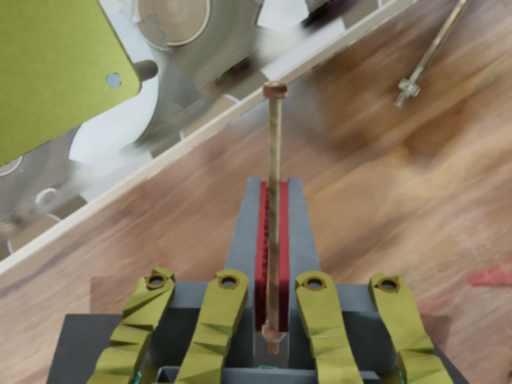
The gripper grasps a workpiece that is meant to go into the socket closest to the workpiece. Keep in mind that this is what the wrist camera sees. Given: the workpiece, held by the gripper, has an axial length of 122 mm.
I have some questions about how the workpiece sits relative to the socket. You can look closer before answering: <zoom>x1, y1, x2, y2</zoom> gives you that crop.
<zoom>170, 224, 330, 384</zoom>
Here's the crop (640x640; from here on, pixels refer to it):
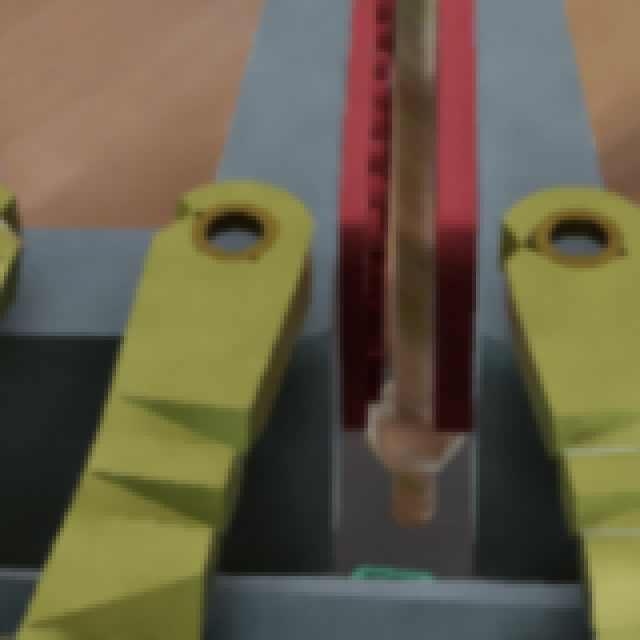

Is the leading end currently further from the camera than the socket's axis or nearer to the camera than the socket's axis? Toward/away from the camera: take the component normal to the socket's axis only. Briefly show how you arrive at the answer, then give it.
Leading end at [414, 511], socket at [395, 606]
Gap along the axis ≈ 15.5 mm
Pushed straight in, it lands at [397, 632]
Its miss has a component of 25.4 px nearer to the camera
Scale that way ≈ 5.27 px/mm
Offset = 25.4 / 5.27 = 4.8 mm
Answer: nearer

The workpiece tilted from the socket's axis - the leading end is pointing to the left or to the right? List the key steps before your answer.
Leading end at [414, 511]
50 mm back along its center line: [416, 137]
If it were straight, that would be at [471, 92]
The difference has a component of 47.9 px to the left
At about 9.83 px/mm, that's 47.9 / 9.83 = 4.9 mm
Its back end leans asin(4.9 / 50) = 6° that way, so its leading end points to the right
Answer: right

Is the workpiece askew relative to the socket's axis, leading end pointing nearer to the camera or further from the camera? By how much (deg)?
further, 12°

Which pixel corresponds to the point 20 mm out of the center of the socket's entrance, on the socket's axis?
[416, 452]

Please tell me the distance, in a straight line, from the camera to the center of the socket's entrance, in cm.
26.9 cm

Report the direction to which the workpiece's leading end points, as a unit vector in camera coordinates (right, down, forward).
[0.01, 0.88, 0.47]
